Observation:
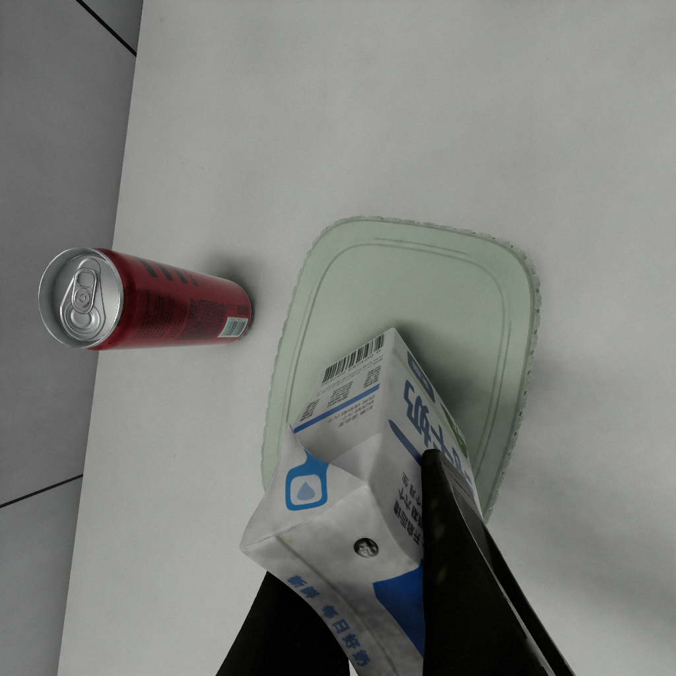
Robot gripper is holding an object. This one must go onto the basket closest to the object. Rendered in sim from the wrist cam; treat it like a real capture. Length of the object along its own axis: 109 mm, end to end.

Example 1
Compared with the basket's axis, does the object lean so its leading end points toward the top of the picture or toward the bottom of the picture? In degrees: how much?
up, 19°

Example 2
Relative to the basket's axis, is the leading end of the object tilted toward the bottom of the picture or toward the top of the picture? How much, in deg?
up, 19°

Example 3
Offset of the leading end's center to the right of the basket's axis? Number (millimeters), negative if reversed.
5

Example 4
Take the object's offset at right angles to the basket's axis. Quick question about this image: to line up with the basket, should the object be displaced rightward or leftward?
It should be displaced leftward.

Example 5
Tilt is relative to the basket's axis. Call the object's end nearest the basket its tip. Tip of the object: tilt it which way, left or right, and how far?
4° to the right

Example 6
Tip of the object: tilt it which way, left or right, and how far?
4° to the right

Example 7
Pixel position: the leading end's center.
[391, 400]

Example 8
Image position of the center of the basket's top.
[384, 393]

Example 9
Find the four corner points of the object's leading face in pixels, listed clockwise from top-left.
[320, 369], [394, 325], [464, 431], [390, 465]

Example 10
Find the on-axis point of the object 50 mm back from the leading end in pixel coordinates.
[385, 466]

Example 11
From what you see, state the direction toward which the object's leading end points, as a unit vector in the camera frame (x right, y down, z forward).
[0.17, -0.34, 0.92]

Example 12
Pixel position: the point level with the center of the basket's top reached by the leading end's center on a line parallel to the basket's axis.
[395, 395]

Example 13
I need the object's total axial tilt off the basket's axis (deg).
20°
